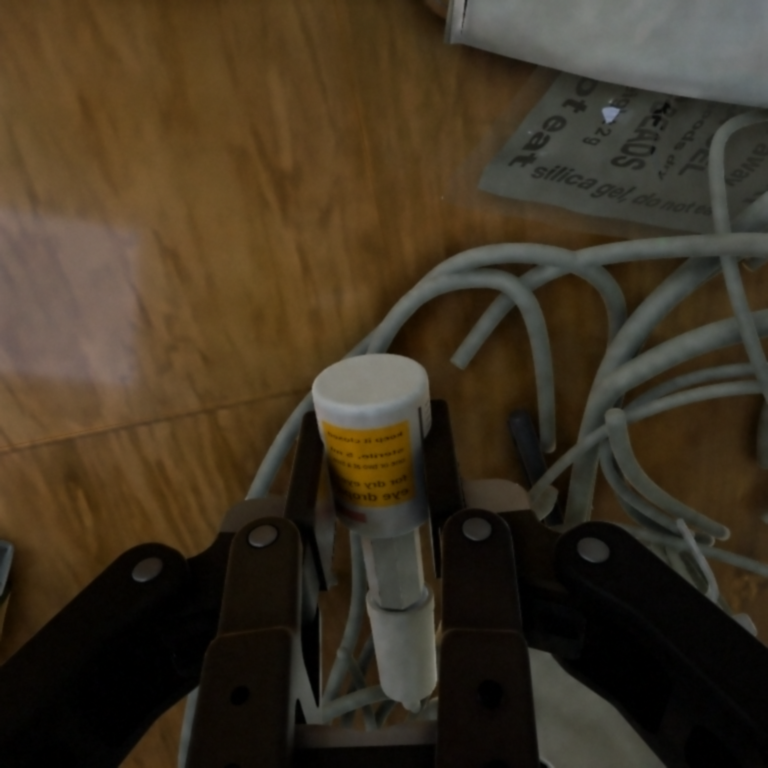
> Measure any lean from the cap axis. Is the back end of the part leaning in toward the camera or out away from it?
toward

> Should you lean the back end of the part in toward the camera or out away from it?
away

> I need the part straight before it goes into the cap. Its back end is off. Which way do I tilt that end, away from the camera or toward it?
Away from the camera.

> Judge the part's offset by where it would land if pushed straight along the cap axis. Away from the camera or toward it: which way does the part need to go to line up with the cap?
away

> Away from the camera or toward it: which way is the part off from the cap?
toward

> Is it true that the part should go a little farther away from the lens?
Yes
